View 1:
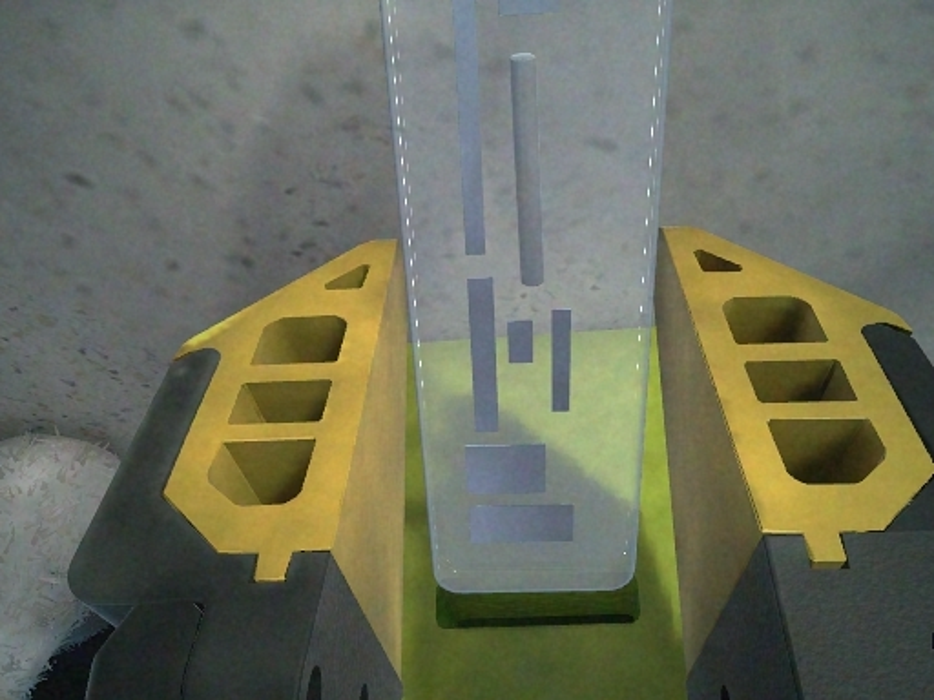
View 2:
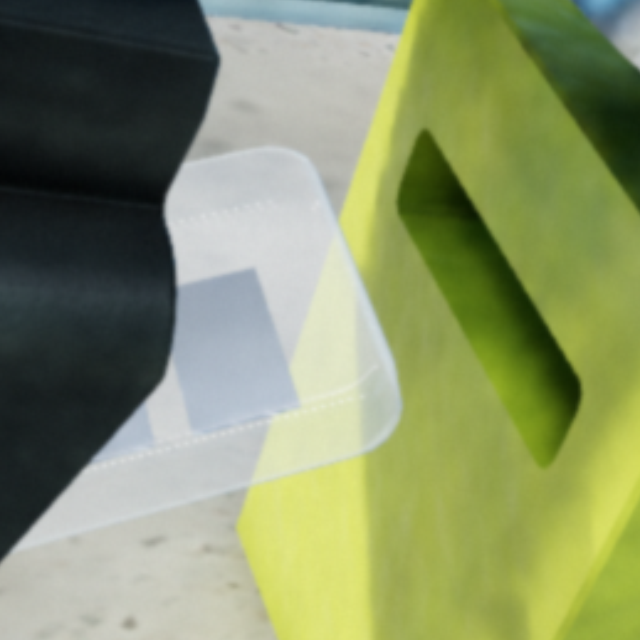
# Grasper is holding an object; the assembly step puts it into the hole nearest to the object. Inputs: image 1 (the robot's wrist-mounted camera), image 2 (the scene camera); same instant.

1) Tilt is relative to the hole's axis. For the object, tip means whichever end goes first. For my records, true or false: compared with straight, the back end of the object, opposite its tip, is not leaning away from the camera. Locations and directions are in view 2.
False
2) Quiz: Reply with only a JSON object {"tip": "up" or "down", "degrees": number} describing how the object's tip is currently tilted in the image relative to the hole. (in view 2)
{"tip": "up", "degrees": 17}
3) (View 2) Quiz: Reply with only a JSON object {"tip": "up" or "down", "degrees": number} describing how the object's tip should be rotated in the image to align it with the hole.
{"tip": "down", "degrees": 17}
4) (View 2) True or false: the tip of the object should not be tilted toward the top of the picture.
True
